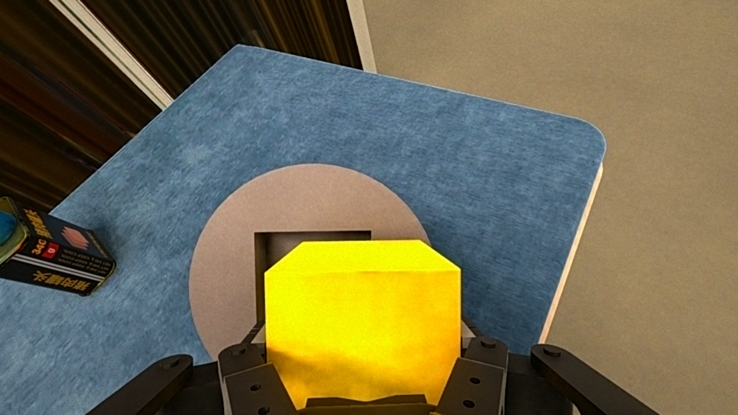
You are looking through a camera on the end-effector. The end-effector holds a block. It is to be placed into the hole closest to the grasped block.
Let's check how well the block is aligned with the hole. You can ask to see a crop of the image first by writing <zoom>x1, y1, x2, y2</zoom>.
<zoom>190, 25, 580, 415</zoom>
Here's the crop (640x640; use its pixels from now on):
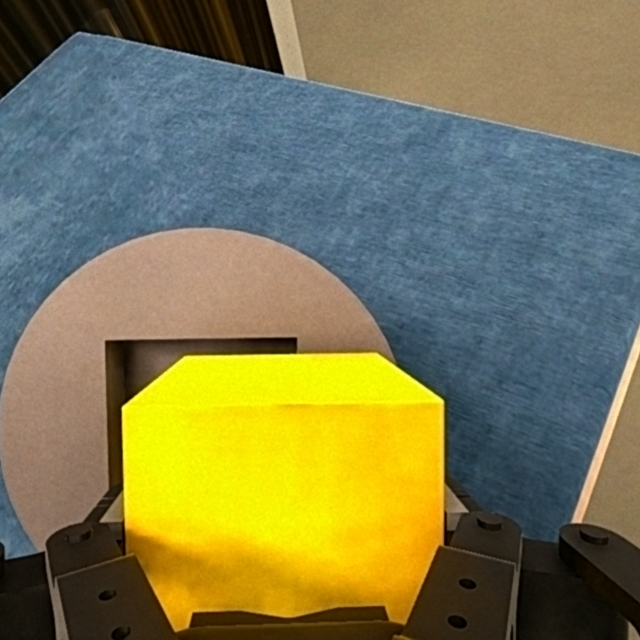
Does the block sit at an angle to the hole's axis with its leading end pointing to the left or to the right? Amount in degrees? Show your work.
Leading end at (282,449)
50 mm back along its center line: (285,517)
If it were straight, that would be at (279,516)
The difference has a component of 5.6 px to the right
At about 3.88 px/mm, that's 5.6 / 3.88 = 1.4 mm
Its back end leans asin(1.4 / 50) = 2° that way, so its leading end points to the left
So: 2° left
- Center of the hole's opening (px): (203,433)
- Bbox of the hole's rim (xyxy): [104, 337, 300, 529]
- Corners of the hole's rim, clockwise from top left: (104,340), (297,337), (300,526), (109,529)
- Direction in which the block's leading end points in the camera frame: [-0.03, -0.04, 1.00]
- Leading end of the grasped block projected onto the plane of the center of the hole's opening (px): (282,447)
